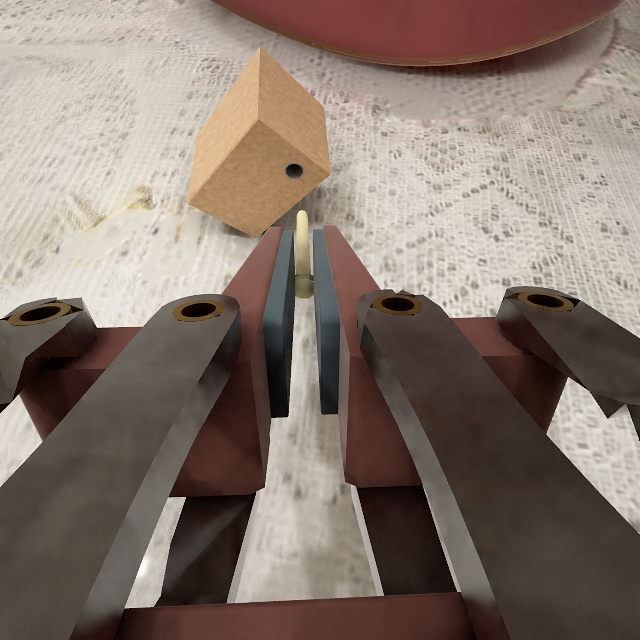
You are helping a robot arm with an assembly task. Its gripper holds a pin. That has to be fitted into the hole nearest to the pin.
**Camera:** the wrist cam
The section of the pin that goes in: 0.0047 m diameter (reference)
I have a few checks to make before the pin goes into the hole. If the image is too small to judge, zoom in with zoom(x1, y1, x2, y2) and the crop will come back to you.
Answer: zoom(210, 130, 400, 320)
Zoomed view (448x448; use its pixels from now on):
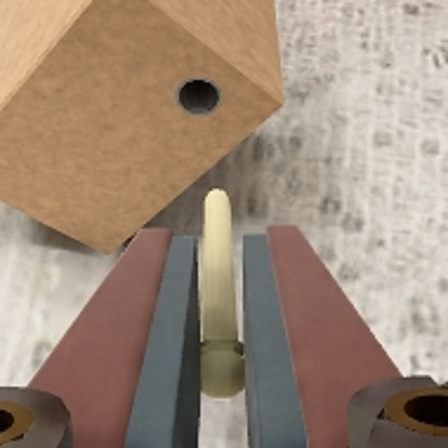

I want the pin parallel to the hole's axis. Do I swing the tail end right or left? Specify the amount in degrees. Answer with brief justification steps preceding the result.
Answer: Leading end at [216, 193]
30 mm back along its center line: [221, 396]
If it were straight, that would be at [225, 374]
The difference has a component of 4.0 px left
At about 7.75 px/mm, that's 4.0 / 7.75 = 0.5 mm
Its tail end leans asin(0.5 / 30) = 1° that way, so its leading end points right
Answer: right, 1°

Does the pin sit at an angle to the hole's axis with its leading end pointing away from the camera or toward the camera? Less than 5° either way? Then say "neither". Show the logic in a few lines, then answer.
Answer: If it were straight, the pin would be seen about 46° from end-on
It's seen about 59° from end-on
Its tail end leans 59 - 46 = 13° away from the camera, so its leading end points toward the camera
Answer: toward

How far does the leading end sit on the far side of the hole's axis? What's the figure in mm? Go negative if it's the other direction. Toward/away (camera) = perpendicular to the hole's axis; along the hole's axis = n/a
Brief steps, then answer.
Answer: Leading end at [216, 193], hole at [198, 97]
Gap along the axis ≈ 15.6 mm
Pushed straight in, it lands at [213, 115]
Its miss has a component of 18.8 px away from the camera
Scale that way ≈ 5.53 px/mm
Offset = 18.8 / 5.53 = 3.4 mm
Answer: 3.4
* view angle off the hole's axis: 40°
